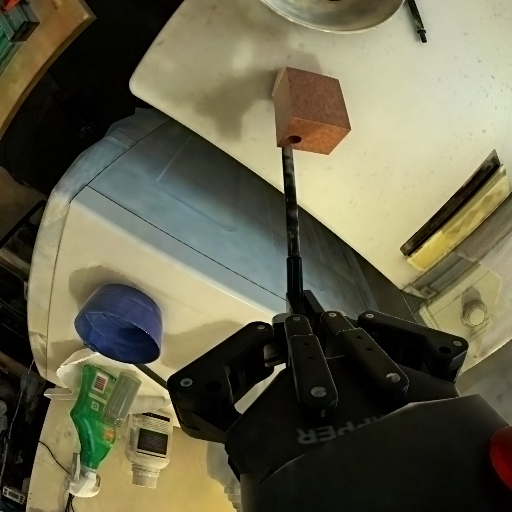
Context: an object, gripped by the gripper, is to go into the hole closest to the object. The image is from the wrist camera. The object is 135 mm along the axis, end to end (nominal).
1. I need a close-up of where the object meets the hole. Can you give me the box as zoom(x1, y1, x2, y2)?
zoom(250, 100, 350, 200)
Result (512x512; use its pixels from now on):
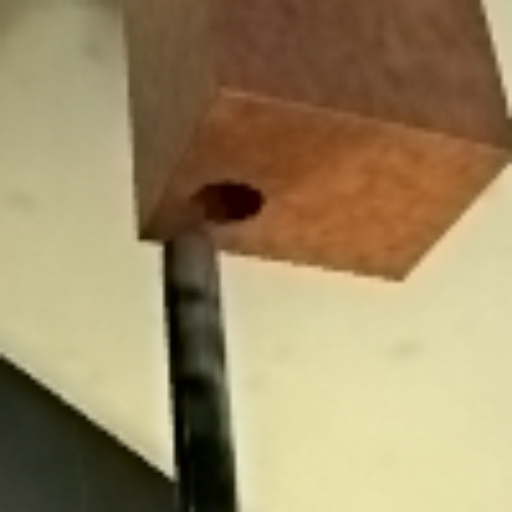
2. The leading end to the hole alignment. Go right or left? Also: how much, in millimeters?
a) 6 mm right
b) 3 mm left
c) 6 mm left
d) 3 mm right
a
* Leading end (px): (188,242)
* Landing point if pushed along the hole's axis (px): (186,220)
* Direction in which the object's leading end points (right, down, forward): [-0.02, -0.99, 0.16]
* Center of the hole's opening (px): (226,203)
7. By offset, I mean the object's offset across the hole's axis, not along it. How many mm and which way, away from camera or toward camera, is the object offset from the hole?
4 mm away from the camera.
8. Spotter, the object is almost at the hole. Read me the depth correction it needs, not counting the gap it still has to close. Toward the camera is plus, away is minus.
+4 mm
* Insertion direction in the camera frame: [-0.01, -0.99, 0.16]
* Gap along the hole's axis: 4 mm
